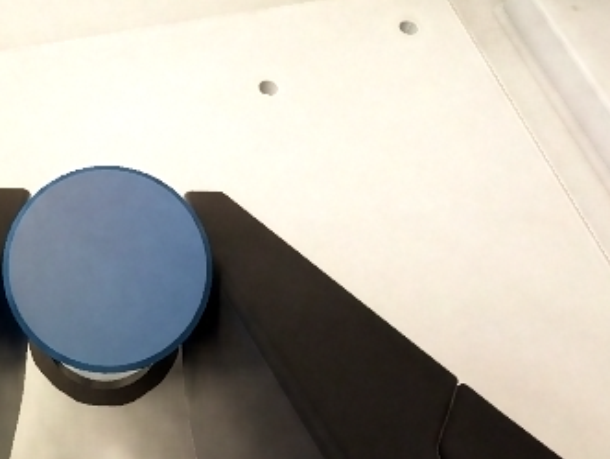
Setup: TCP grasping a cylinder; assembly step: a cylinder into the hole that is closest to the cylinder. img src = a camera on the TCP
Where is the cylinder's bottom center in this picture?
[104, 322]

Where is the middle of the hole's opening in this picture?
[103, 329]

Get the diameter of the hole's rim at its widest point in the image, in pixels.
118

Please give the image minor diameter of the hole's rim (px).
114

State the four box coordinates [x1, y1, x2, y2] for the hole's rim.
[45, 275, 163, 389]

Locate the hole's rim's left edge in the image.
[44, 325]

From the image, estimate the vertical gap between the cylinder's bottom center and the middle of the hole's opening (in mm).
3.0

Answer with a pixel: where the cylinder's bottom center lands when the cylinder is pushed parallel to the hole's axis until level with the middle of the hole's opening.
[103, 328]

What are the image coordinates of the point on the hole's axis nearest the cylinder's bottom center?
[104, 322]

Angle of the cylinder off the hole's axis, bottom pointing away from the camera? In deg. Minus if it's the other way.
14
